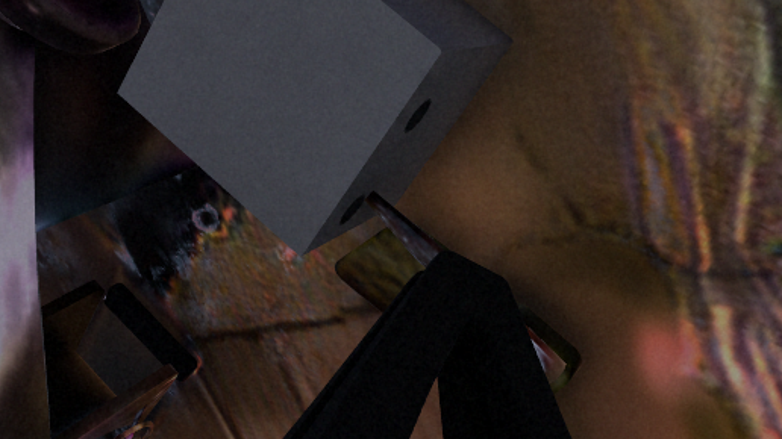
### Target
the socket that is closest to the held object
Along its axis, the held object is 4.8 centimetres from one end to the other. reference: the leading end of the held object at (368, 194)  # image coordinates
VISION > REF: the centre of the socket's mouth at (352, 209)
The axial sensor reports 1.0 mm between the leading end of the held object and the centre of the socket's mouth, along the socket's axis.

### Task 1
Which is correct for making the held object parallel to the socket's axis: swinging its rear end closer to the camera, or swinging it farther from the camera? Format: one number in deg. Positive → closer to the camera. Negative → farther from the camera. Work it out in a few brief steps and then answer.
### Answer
If it were straight, the held object would be seen about 78° from end-on
It's seen about 88° from end-on
Its rear end leans 88 - 78 = 10° farther from the camera, so its leading end points closer to the camera
Answer: 10

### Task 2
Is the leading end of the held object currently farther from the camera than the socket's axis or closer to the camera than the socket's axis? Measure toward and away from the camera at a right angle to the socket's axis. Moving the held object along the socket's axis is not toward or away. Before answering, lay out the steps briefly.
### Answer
Leading end at (368, 194), socket at (352, 209)
Gap along the axis ≈ 1.0 mm
Pushed straight in, it lands at (364, 191)
Its miss has a component of 3.3 px closer to the camera
Scale that way ≈ 1.19 px/mm
Offset = 3.3 / 1.19 = 2.8 mm
Answer: Closer

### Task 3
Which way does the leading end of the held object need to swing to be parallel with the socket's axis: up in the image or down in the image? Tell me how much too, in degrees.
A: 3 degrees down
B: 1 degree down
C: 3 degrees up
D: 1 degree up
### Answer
A
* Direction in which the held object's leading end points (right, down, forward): [-0.72, -0.69, -0.04]
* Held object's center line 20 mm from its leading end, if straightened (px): (451, 266)
